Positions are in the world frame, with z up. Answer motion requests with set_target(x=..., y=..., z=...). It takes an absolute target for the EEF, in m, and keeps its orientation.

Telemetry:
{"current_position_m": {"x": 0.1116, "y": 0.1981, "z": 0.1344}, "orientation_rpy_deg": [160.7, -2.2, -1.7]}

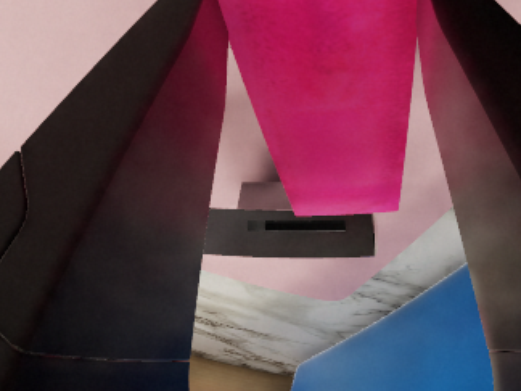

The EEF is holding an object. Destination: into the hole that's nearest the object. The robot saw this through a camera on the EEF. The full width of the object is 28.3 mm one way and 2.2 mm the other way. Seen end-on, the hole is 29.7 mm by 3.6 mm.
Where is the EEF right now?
{"x": 0.1116, "y": 0.1981, "z": 0.1344}
